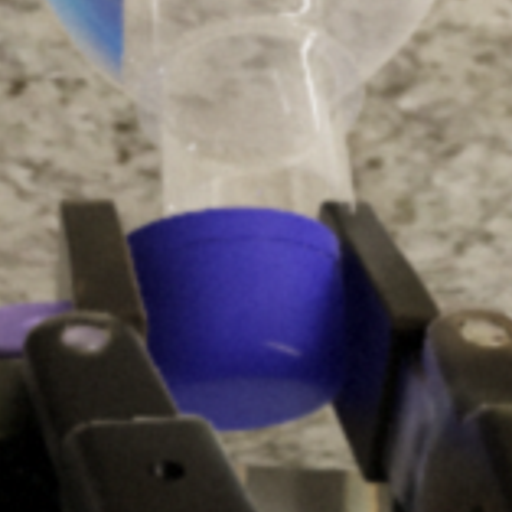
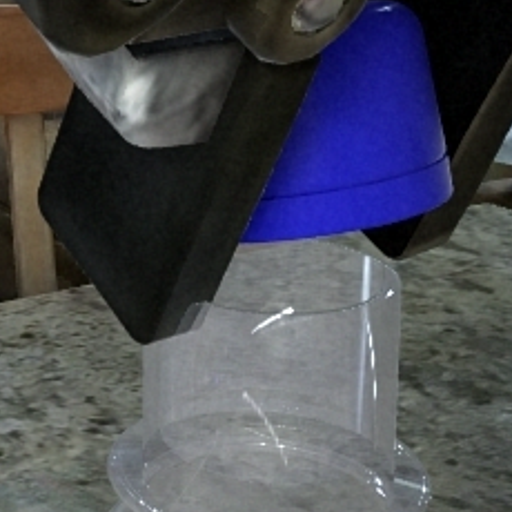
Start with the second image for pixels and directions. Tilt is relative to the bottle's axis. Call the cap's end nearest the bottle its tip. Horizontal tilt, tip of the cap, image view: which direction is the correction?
Left

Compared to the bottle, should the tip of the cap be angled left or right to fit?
Left.

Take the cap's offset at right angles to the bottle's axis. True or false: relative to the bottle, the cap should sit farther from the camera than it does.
False

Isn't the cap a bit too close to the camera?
No

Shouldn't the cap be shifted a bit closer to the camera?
Yes

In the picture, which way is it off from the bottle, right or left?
right

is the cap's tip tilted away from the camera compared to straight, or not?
no
